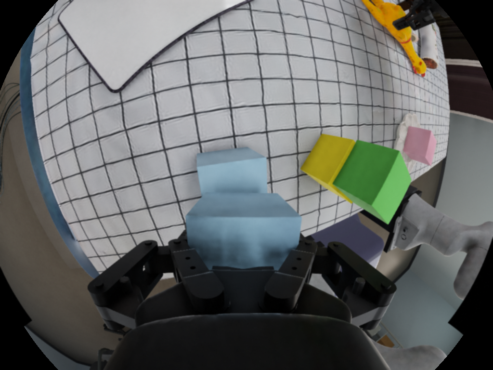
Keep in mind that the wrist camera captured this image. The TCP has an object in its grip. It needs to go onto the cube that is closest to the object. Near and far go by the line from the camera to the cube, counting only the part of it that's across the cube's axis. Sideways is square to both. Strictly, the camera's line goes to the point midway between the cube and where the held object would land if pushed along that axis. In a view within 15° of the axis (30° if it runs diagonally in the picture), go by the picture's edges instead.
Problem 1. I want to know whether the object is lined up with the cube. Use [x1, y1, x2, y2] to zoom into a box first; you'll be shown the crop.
[160, 120, 360, 320]
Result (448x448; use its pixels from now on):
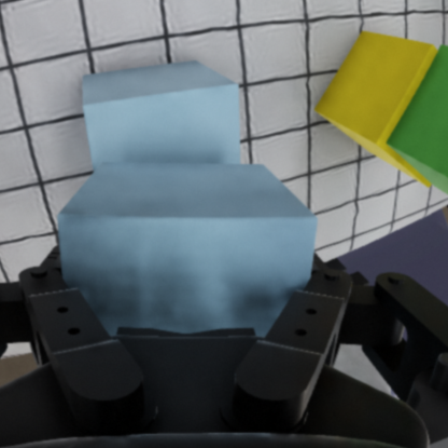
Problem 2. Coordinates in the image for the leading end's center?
[181, 240]
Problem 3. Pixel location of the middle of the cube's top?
[170, 167]
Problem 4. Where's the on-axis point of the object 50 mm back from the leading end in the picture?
[184, 297]
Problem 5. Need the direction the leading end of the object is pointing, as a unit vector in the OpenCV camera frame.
[-0.04, -0.16, 0.99]
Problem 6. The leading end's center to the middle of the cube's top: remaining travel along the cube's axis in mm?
23.3 mm
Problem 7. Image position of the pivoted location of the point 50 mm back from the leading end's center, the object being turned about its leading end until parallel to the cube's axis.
[216, 317]
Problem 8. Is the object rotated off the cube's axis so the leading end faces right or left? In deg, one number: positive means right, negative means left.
7
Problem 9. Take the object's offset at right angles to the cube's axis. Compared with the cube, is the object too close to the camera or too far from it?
Too far
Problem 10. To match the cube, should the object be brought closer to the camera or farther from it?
Closer
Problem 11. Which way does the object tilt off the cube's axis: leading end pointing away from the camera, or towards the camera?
Away
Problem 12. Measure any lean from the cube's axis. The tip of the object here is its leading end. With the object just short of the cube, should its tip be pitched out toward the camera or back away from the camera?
Out toward the camera
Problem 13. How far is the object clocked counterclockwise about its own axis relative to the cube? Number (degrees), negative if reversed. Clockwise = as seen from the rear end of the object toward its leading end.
-7
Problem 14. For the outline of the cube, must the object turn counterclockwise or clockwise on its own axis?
Counterclockwise
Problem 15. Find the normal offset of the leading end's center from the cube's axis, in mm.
25.3 mm
